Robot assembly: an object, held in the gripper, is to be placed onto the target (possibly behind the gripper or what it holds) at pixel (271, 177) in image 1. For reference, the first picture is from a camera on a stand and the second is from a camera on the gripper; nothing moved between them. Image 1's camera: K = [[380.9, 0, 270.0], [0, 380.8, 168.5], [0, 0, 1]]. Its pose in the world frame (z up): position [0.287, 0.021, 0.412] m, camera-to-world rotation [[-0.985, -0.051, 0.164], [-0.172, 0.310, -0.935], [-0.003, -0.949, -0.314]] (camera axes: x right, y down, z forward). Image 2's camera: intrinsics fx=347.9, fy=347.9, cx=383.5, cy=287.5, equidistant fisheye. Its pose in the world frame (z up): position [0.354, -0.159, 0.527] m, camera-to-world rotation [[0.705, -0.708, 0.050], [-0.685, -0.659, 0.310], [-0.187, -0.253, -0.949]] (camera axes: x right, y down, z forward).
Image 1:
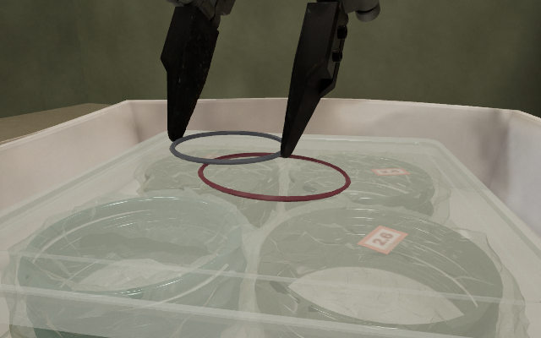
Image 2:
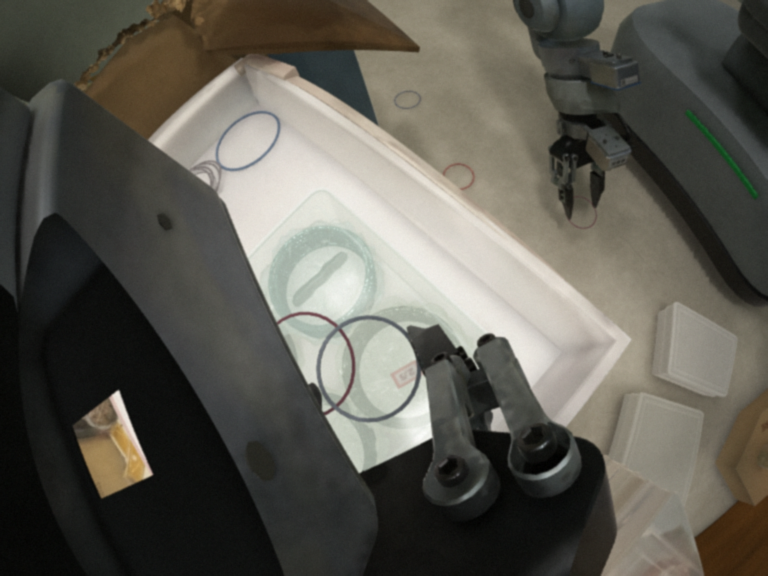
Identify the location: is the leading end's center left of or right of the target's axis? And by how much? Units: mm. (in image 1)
Left, 16 mm
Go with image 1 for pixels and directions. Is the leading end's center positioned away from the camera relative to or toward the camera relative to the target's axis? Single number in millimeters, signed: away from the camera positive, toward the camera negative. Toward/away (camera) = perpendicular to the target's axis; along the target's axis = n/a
+29
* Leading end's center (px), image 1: (230, 147)
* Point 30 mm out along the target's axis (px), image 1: (271, 92)
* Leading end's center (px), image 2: (367, 368)
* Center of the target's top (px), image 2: (305, 363)
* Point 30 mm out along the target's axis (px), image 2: (277, 359)
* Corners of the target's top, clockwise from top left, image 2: (319, 181), (520, 362), (305, 552), (161, 353)
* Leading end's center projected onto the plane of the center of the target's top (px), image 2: (369, 369)
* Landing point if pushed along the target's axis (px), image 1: (230, 155)
